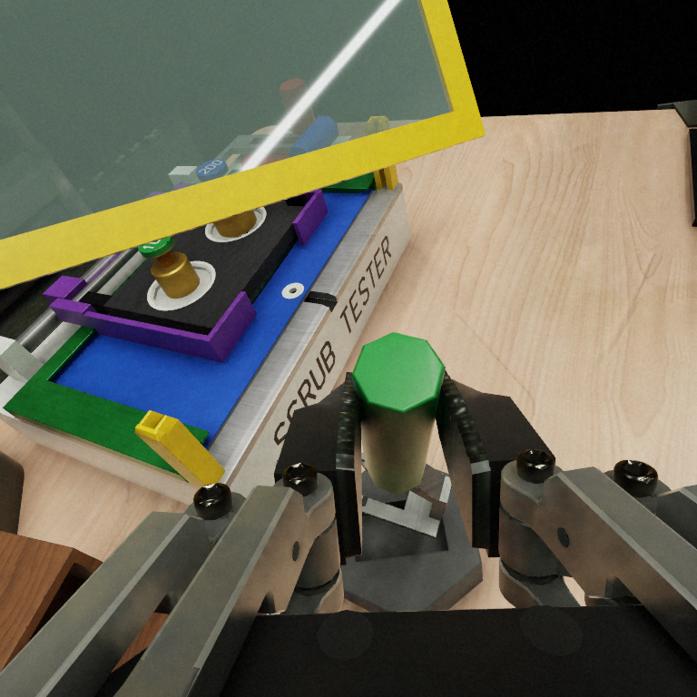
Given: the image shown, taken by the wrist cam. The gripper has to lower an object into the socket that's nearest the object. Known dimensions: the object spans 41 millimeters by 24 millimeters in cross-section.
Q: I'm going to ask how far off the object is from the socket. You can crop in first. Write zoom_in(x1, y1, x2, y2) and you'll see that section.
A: zoom_in(190, 260, 570, 640)
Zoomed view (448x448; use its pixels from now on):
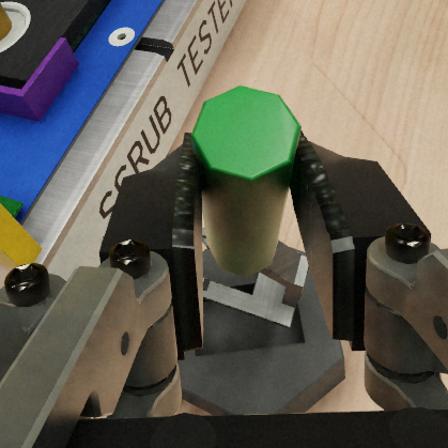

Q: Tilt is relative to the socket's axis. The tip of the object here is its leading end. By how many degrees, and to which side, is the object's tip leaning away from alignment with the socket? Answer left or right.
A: 5 degrees, left

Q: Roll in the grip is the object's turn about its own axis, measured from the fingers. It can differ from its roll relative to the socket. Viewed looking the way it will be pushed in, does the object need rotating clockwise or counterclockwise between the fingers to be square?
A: counterclockwise

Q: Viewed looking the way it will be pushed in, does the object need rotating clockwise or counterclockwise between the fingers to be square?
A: counterclockwise

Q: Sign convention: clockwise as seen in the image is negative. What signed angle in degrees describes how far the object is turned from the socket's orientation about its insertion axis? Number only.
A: -24

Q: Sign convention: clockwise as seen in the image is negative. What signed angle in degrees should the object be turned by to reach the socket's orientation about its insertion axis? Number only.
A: 24

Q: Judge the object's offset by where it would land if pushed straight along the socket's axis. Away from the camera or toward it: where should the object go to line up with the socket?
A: Toward it

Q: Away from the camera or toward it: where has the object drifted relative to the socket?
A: Away from it

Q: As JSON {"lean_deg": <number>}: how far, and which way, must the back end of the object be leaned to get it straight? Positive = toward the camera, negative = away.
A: {"lean_deg": -12}

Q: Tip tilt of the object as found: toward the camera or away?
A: As found, the tip is tilted 12° away from the camera.

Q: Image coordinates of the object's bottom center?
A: (243, 277)

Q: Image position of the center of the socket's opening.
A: (245, 316)

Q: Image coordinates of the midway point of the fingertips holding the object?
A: (239, 149)

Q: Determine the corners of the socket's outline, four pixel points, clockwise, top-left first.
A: (191, 292), (292, 277), (305, 342), (195, 356)

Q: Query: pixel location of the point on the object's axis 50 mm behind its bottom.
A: (244, 235)

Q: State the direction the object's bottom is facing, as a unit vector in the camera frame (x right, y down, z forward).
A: [0.08, 0.52, 0.85]

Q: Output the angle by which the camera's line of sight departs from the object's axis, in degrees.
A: 14°

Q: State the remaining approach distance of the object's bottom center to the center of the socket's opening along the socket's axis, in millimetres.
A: 27.4 mm

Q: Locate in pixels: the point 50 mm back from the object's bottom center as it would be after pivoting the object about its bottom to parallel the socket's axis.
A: (219, 210)

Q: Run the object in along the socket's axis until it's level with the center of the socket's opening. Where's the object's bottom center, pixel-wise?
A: (253, 305)
